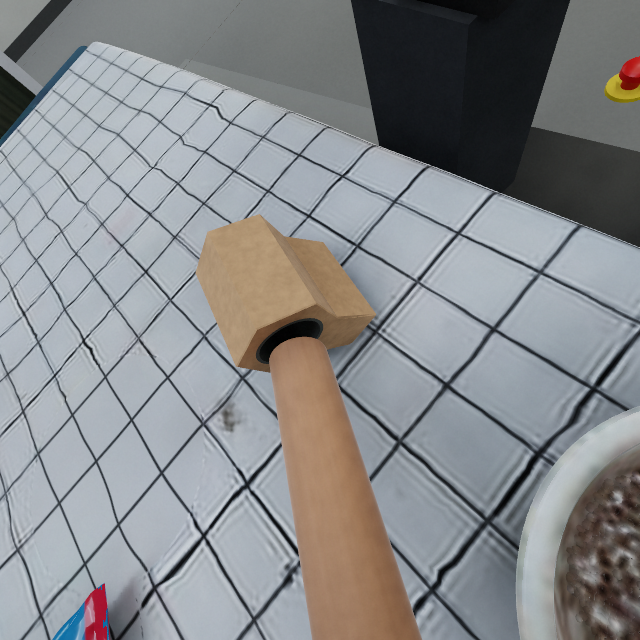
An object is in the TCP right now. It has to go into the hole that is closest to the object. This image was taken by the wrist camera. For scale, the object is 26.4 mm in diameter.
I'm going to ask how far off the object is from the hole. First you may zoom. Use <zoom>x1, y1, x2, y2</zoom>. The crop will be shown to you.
<zoom>130, 270, 430, 570</zoom>
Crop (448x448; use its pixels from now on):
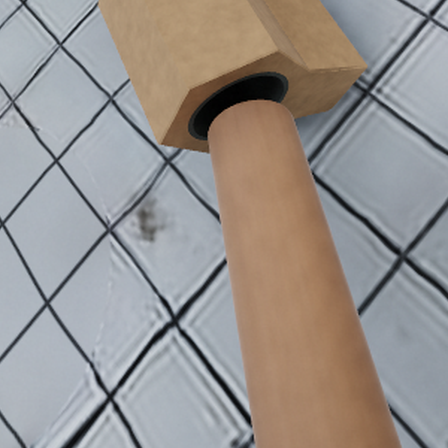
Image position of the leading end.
(251, 128)
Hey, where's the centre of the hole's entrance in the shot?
(240, 107)
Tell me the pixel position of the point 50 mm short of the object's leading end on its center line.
(291, 295)
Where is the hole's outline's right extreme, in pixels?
(283, 84)
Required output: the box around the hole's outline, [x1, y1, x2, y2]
[193, 75, 284, 137]
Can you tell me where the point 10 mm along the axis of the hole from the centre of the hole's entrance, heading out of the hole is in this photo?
(254, 133)
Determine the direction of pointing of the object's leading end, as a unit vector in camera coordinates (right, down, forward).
[-0.23, -0.68, 0.69]
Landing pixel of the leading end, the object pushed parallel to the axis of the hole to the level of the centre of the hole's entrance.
(238, 105)
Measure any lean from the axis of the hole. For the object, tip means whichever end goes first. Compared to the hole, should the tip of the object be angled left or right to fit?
Left.
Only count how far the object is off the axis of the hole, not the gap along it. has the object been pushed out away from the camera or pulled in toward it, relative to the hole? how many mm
pulled in toward the camera, 2.2 mm
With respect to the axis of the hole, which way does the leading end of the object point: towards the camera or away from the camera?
Away
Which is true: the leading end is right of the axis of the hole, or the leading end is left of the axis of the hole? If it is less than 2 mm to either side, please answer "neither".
neither
